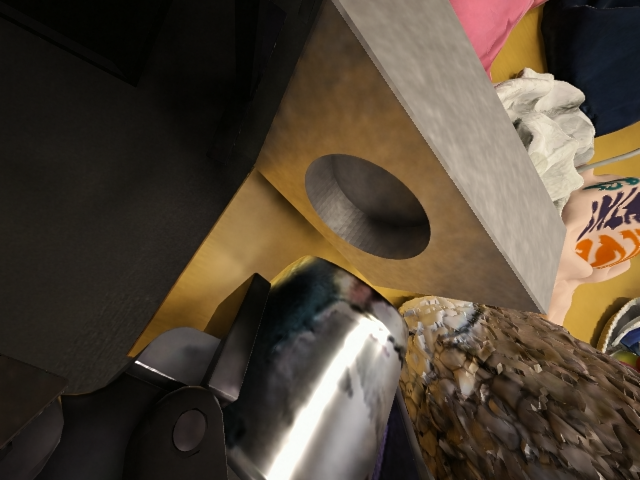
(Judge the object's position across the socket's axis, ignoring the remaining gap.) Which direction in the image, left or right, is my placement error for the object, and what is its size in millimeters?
Right, 18.1 mm
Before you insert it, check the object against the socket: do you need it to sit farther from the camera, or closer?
Closer
